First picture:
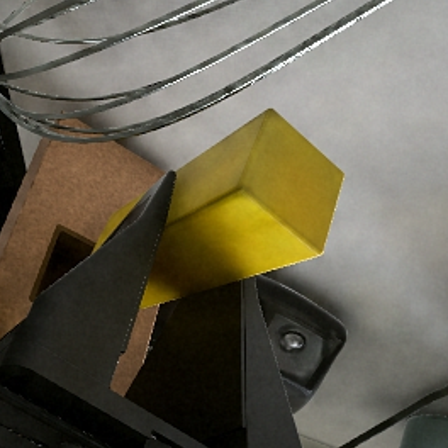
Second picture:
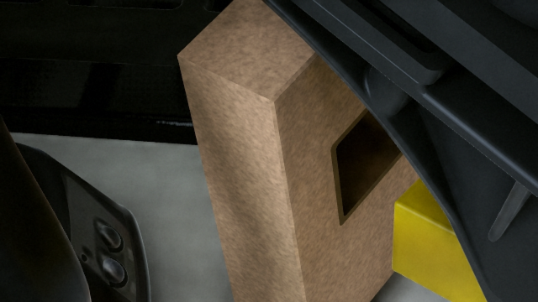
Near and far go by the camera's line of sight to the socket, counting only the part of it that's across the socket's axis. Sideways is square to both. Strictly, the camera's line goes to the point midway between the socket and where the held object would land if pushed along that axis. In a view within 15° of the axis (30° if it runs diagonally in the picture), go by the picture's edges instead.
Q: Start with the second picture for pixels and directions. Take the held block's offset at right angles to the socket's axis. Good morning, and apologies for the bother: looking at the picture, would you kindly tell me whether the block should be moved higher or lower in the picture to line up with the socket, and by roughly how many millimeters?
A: Higher, by 9.4 mm
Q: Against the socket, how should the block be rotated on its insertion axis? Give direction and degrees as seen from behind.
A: Anticlockwise 8°
